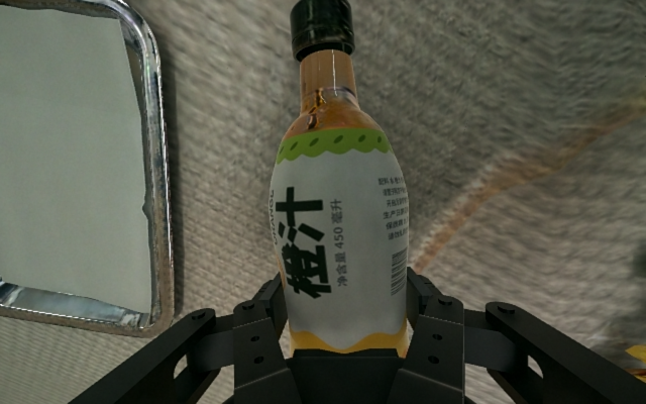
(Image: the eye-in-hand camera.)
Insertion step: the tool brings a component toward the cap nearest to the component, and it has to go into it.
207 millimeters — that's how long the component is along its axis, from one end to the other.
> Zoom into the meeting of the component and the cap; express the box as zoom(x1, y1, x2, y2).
zoom(210, 10, 460, 260)
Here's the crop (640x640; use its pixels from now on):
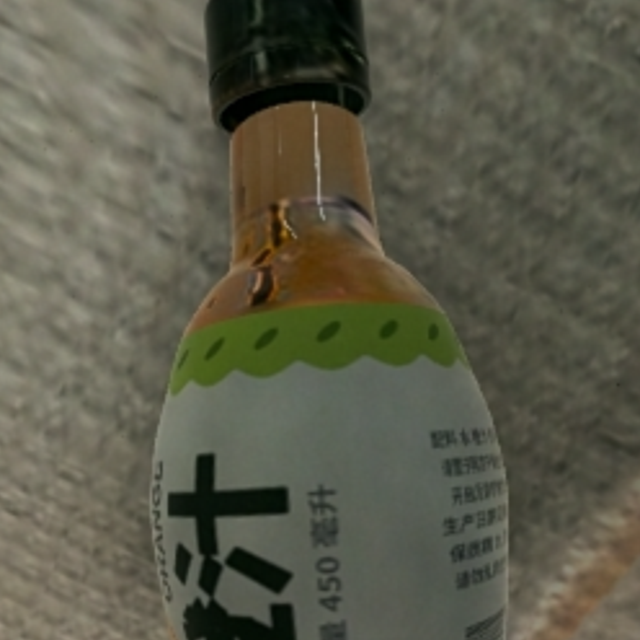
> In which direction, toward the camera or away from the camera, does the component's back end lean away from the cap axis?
Toward
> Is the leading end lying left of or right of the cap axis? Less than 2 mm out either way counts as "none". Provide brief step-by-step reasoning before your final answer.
Leading end at (296, 142), cap at (291, 113)
Gap along the axis ≈ 5.6 mm
Pushed straight in, it lands at (293, 110)
Its miss has a component of 2.2 px right
Scale that way ≈ 5.12 px/mm
Offset = 2.2 / 5.12 = 0.4 mm
Answer: none
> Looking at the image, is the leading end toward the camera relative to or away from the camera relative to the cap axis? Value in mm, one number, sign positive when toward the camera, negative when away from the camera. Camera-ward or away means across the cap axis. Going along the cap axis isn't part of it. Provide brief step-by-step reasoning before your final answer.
Leading end at (296, 142), cap at (291, 113)
Gap along the axis ≈ 5.6 mm
Pushed straight in, it lands at (293, 110)
Its miss has a component of 3.5 px toward the camera
Scale that way ≈ 1.88 px/mm
Offset = 3.5 / 1.88 = 1.9 mm
Answer: 1.9
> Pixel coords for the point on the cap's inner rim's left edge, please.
(219, 123)
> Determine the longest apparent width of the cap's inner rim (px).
146 px
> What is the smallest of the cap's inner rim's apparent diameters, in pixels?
53 px
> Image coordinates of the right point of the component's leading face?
(363, 134)
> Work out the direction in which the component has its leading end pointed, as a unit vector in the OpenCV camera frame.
[-0.09, -0.99, -0.06]
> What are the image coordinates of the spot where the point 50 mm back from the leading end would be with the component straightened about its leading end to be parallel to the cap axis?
(319, 398)
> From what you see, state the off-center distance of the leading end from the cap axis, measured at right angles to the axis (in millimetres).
1.9 mm
